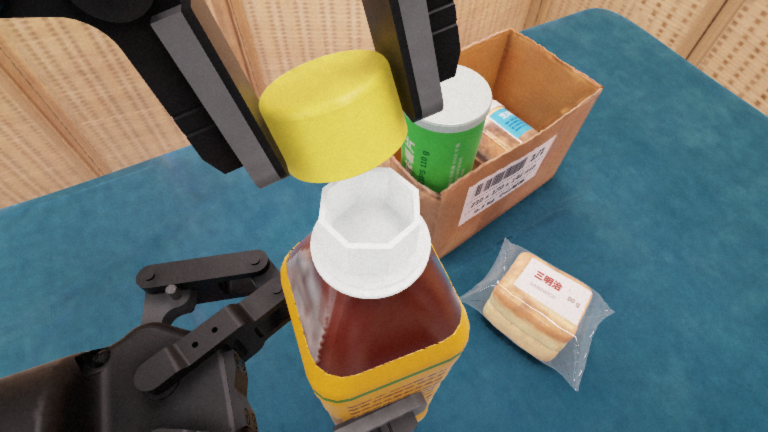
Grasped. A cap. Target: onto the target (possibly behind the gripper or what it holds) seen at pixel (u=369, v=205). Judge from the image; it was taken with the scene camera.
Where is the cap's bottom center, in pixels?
[346, 144]
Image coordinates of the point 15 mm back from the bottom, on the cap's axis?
[324, 87]
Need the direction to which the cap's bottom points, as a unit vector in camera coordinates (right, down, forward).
[0.27, 0.74, 0.62]
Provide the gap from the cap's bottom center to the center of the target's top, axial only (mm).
6 mm
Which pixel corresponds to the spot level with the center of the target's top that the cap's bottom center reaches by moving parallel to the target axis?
[347, 161]
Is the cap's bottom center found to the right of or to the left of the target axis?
left
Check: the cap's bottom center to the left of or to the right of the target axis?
left
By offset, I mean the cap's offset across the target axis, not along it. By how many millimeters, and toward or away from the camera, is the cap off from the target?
14 mm away from the camera.
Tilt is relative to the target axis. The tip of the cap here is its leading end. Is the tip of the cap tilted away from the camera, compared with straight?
No
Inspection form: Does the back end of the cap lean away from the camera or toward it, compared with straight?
The back end leans 17° away from the camera.
